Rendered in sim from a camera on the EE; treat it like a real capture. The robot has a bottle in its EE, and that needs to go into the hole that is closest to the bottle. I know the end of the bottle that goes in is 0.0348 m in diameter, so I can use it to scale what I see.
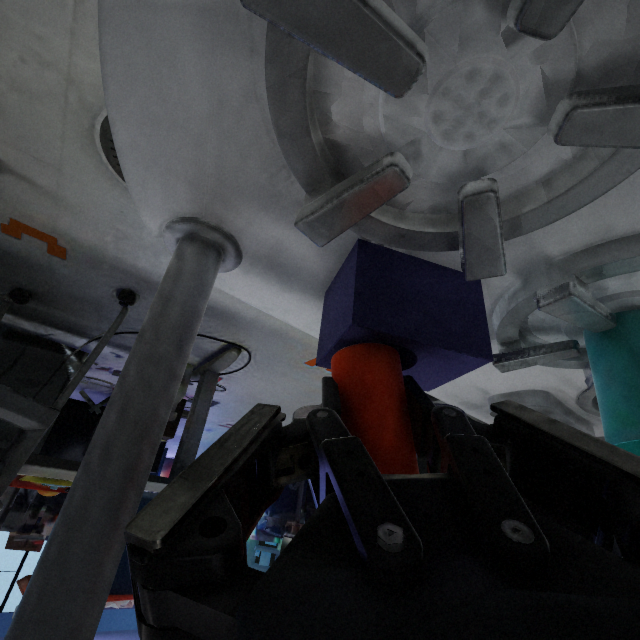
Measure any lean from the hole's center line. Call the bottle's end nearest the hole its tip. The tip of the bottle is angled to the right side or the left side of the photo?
It is angled to the left side.

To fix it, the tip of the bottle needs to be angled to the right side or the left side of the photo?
It needs to be angled to the right side.

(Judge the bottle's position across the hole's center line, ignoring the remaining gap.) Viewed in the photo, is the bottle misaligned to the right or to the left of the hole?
Left

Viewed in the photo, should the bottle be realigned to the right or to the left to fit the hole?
Right

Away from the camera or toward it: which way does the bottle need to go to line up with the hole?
away

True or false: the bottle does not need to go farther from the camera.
False
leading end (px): (364, 357)
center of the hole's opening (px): (380, 359)
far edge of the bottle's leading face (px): (364, 371)
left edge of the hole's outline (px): (344, 357)
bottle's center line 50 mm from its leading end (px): (376, 462)
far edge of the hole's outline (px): (379, 372)
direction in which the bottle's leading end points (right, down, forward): [-0.03, -0.85, 0.53]
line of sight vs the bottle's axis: 65°
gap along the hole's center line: 2.5 mm
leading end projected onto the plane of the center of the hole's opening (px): (364, 353)
